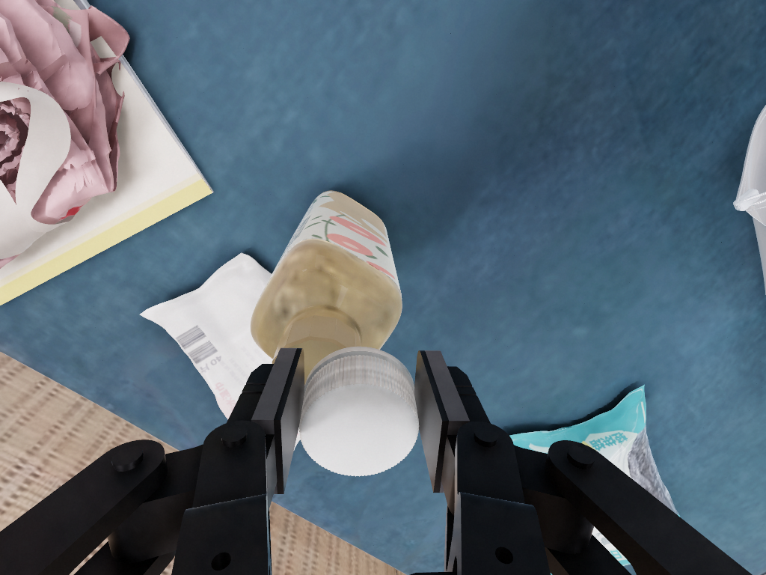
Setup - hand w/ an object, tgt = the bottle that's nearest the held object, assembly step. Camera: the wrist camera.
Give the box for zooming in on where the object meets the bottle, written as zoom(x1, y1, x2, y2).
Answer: zoom(230, 220, 520, 510)
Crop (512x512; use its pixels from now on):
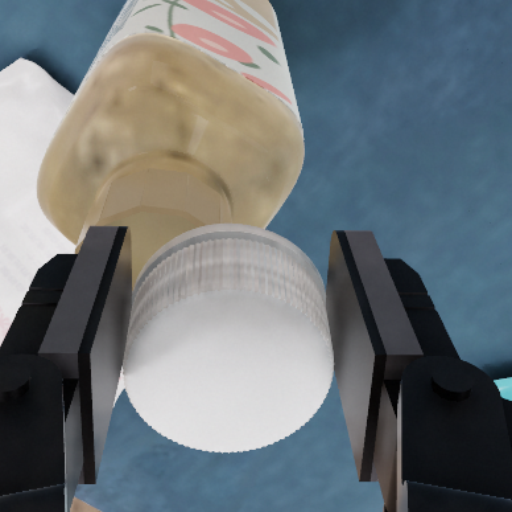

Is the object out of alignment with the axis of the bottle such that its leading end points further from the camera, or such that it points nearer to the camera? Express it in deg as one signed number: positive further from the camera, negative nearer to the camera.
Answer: 1.2

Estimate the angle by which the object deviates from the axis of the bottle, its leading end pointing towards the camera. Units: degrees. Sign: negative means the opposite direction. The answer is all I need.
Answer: -1.2

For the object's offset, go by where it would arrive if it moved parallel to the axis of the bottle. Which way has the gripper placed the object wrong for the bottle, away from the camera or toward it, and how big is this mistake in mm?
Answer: Away from the camera, 2.4 mm.
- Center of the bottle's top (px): [153, 276]
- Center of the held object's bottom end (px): [229, 307]
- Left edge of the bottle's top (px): [71, 271]
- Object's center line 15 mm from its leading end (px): [229, 361]
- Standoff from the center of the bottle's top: 5.4 mm
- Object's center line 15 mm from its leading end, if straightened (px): [229, 362]
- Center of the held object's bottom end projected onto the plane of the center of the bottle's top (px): [229, 290]
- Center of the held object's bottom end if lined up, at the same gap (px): [151, 293]
